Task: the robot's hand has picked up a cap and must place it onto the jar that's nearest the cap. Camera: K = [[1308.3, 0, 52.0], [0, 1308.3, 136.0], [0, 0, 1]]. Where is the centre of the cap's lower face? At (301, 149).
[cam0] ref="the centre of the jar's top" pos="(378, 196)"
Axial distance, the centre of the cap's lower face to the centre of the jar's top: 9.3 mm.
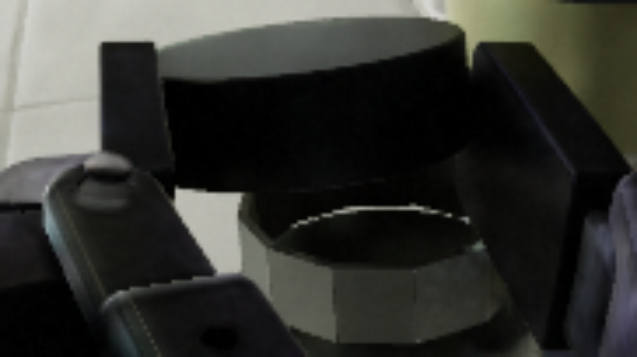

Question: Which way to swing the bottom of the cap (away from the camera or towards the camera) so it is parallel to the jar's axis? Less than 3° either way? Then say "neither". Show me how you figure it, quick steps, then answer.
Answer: If it were straight, the cap would be seen about 63° from end-on
It's seen about 76° from end-on
Its tail end leans 76 - 63 = 13° away from the camera, so its bottom points towards the camera
Final answer: Away
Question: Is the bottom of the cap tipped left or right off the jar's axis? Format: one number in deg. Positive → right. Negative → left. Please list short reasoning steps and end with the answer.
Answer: Bottom at (301, 149)
10 mm back along its center line: (293, 77)
If it were straight, that would be at (295, 81)
The difference has a component of 2.4 px left
At about 7.7 px/mm, that's 2.4 / 7.7 = 0.3 mm
Its tail end leans asin(0.3 / 10) = 2° that way, so its bottom points right
Final answer: 2
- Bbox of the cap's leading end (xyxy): [138, 111, 473, 195]
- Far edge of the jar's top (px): (370, 134)
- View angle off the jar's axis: 61°
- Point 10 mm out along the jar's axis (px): (374, 131)
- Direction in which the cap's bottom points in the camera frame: [0.14, 0.97, 0.21]
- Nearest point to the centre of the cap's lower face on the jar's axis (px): (374, 136)
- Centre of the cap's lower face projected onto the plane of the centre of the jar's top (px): (306, 209)
